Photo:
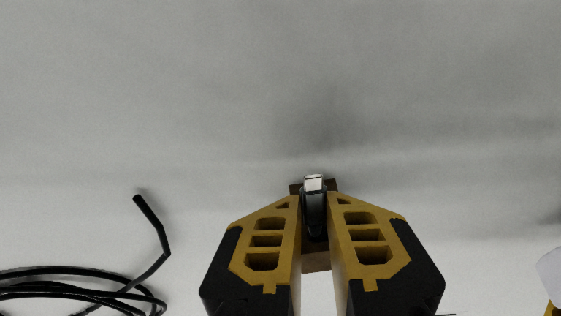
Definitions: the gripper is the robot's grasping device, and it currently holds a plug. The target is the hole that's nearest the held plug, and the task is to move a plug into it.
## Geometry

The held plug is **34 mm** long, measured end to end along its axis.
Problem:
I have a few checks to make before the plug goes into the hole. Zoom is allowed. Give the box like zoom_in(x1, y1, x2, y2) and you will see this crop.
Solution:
zoom_in(260, 160, 380, 280)
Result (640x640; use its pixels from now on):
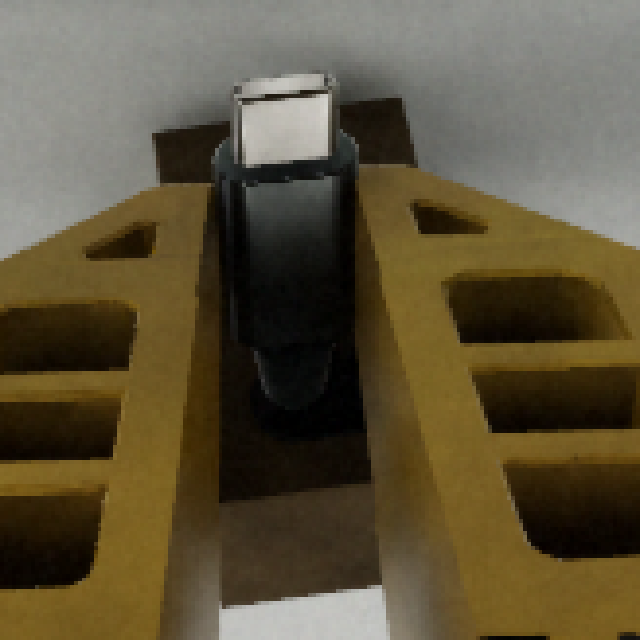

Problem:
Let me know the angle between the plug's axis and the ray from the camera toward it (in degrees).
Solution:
41.4

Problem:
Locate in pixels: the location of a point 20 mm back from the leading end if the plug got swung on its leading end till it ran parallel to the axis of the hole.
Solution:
(284, 276)

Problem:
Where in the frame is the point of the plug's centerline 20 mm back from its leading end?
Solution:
(288, 220)

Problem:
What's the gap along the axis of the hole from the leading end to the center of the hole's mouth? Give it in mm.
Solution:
2.6 mm

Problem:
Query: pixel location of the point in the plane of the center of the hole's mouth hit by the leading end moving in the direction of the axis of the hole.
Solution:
(296, 402)

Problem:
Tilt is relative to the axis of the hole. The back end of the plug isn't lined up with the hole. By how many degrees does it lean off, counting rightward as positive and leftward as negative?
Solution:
+1.7°

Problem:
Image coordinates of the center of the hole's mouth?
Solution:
(329, 394)

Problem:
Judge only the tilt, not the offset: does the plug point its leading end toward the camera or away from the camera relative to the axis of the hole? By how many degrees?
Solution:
15.9° toward

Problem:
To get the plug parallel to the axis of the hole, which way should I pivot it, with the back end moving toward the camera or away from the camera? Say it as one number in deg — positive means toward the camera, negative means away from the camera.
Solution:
15.9

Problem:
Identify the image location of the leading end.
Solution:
(294, 389)

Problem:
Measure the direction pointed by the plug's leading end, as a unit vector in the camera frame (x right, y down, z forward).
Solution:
[0.08, 0.80, 0.60]

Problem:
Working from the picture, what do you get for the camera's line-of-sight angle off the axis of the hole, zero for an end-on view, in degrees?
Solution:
25.3
